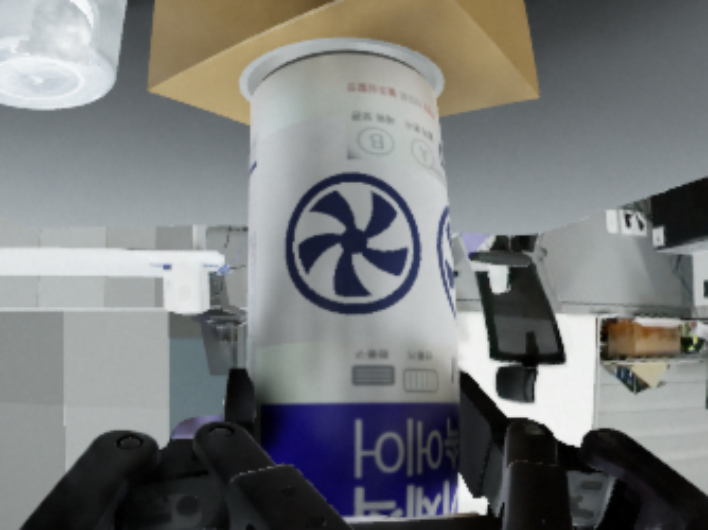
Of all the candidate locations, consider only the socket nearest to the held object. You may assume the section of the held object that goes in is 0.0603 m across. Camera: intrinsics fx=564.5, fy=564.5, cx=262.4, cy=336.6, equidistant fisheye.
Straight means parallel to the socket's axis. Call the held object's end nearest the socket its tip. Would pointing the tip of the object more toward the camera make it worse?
No

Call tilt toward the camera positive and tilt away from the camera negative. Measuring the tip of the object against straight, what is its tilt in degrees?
-8.6°
